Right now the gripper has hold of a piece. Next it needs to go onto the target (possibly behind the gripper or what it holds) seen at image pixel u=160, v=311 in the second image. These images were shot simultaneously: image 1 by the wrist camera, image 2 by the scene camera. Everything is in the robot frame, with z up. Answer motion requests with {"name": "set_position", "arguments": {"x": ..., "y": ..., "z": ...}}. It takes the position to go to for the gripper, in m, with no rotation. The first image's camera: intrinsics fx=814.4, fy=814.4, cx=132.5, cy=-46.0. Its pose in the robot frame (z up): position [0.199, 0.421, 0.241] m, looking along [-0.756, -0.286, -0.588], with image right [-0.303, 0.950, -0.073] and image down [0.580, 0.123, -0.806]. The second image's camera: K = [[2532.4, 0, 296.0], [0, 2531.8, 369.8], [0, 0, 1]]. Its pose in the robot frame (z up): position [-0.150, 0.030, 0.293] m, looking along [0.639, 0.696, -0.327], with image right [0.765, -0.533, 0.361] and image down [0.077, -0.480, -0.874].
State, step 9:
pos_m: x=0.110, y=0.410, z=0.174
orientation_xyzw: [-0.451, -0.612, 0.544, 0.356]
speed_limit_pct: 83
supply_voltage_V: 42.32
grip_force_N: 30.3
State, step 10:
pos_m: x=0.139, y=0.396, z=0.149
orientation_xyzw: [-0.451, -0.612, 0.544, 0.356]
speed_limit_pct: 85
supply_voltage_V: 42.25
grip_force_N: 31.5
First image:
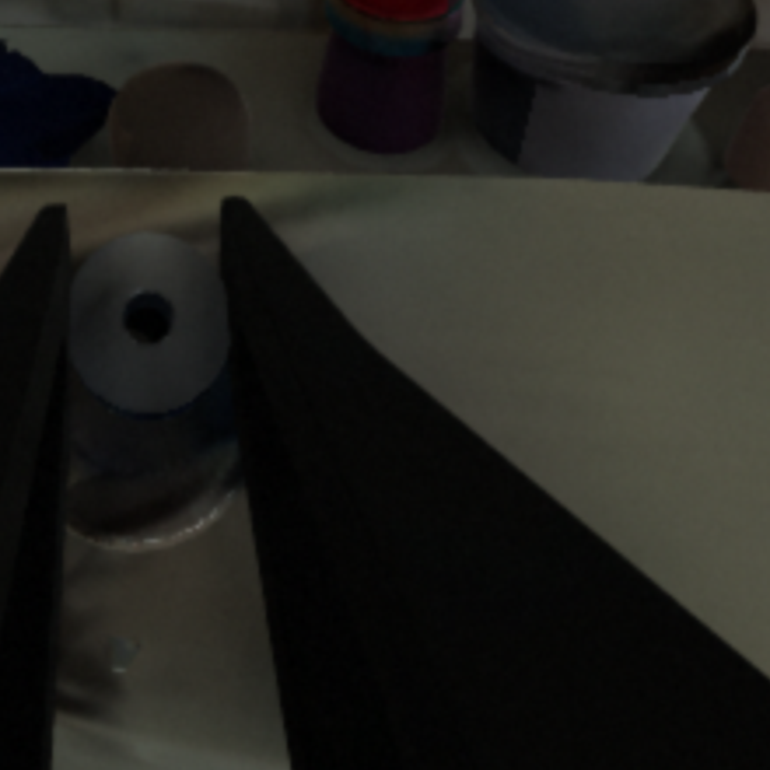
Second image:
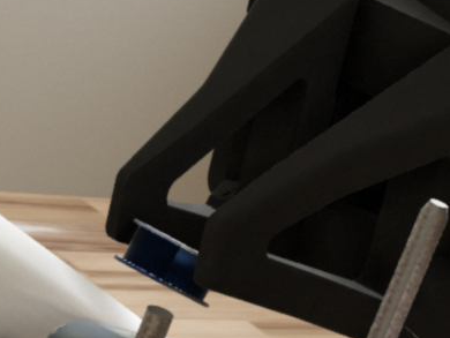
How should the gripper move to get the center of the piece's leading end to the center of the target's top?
{"name": "set_position", "arguments": {"x": 0.140, "y": 0.393, "z": 0.144}}

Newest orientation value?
[-0.451, -0.612, 0.544, 0.356]

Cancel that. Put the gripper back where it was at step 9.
{"name": "set_position", "arguments": {"x": 0.110, "y": 0.410, "z": 0.174}}
